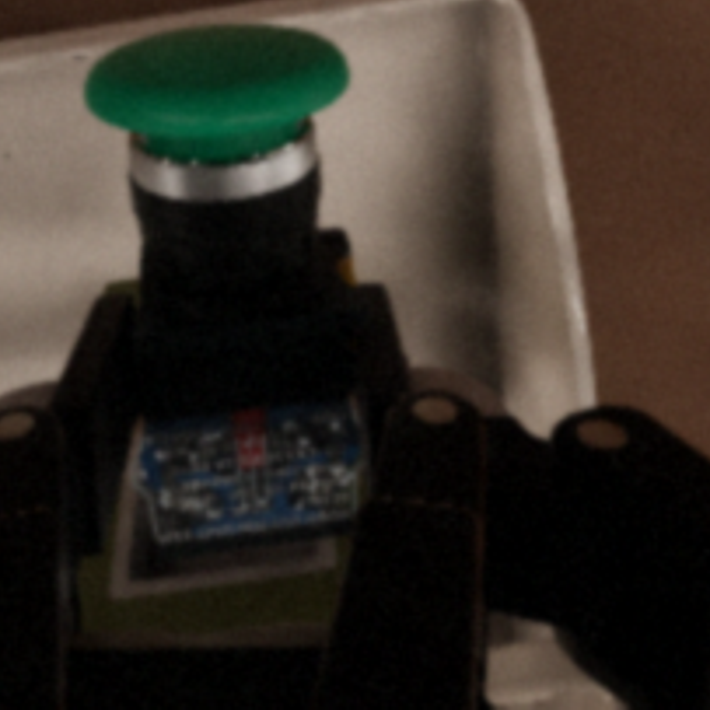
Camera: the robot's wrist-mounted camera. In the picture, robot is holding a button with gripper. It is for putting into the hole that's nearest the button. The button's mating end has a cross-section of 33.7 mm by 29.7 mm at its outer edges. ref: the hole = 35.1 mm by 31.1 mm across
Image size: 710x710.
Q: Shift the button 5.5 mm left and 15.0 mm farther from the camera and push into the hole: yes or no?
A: No. Swing the button's tail end 7.4° left and 8.2° closer to the camera, pivoting on its leading end. Roll it 5.2° clockwise, as seen from its tail end. Then make that move, and guide it straight in.
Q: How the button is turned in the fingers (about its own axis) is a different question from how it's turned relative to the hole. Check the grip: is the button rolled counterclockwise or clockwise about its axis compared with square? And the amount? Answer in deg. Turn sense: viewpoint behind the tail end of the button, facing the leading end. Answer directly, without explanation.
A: 6.8° counterclockwise
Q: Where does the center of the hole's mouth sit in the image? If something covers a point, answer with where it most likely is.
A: (223, 494)
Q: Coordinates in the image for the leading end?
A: (251, 481)
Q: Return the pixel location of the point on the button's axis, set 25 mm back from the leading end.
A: (240, 357)
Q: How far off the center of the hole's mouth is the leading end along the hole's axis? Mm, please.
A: 19.0 mm
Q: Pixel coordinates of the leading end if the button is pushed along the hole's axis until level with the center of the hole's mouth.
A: (268, 553)
